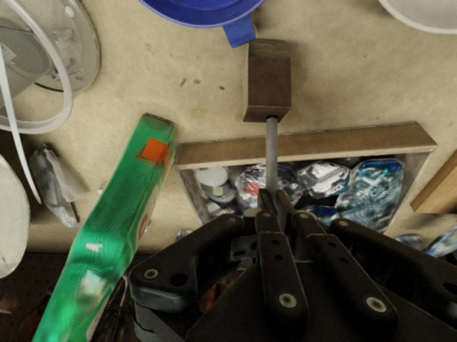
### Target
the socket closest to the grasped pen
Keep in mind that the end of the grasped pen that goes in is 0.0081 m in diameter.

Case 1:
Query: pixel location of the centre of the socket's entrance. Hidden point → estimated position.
[272, 117]
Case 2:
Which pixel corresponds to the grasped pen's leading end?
[272, 118]
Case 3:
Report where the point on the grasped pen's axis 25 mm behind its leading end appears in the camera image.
[271, 151]
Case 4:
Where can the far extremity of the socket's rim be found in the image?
[272, 119]
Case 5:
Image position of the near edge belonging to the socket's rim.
[272, 115]
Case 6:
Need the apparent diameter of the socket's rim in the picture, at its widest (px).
12
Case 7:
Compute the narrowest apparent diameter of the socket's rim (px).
4
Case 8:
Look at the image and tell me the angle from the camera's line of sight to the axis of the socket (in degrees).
70
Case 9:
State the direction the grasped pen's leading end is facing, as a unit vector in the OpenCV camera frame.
[0.04, -0.98, 0.19]
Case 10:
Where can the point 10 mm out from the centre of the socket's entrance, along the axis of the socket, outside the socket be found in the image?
[272, 130]
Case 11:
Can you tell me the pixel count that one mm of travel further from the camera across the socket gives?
0.5
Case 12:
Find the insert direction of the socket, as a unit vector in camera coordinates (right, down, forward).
[0.02, -0.99, 0.12]
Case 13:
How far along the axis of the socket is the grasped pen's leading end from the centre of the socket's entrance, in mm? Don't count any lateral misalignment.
0.8 mm
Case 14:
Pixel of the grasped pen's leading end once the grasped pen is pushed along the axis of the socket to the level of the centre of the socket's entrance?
[272, 117]
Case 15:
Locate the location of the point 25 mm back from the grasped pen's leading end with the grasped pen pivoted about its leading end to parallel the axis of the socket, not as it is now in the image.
[272, 151]
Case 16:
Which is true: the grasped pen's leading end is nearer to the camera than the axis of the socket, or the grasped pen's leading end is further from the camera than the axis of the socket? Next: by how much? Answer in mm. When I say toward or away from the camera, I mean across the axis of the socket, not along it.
0.5 mm further
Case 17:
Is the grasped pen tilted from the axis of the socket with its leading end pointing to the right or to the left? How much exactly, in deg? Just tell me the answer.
1° right
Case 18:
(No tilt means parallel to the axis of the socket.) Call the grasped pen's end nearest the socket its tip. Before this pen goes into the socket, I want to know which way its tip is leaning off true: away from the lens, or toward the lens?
Away from the lens
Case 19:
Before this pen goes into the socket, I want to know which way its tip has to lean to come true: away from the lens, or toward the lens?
Toward the lens
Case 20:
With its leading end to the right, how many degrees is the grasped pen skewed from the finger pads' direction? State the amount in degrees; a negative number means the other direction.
0
